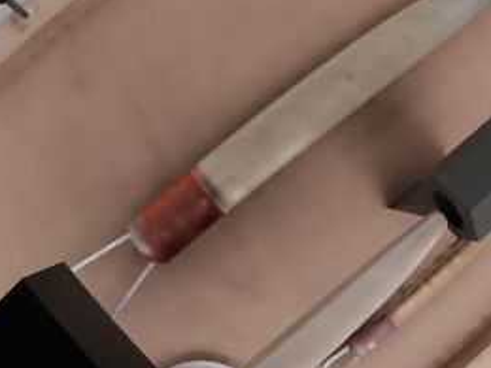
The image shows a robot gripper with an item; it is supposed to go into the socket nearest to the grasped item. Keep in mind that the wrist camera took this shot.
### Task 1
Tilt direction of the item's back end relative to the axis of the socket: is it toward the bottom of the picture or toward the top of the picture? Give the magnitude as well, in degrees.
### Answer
3 degrees down
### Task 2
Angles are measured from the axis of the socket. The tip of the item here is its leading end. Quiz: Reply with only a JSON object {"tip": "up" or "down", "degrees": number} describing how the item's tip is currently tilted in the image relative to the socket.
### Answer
{"tip": "up", "degrees": 3}
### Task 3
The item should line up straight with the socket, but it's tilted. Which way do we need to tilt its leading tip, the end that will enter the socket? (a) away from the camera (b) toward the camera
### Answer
b
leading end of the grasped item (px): x=442, y=217
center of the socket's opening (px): x=448, y=210
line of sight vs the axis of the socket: 69 degrees
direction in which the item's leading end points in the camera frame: [0.75, -0.64, 0.16]
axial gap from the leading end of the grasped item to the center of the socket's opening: 3.0 mm
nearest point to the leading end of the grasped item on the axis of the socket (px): x=441, y=216
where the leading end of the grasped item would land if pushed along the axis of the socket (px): x=448, y=211
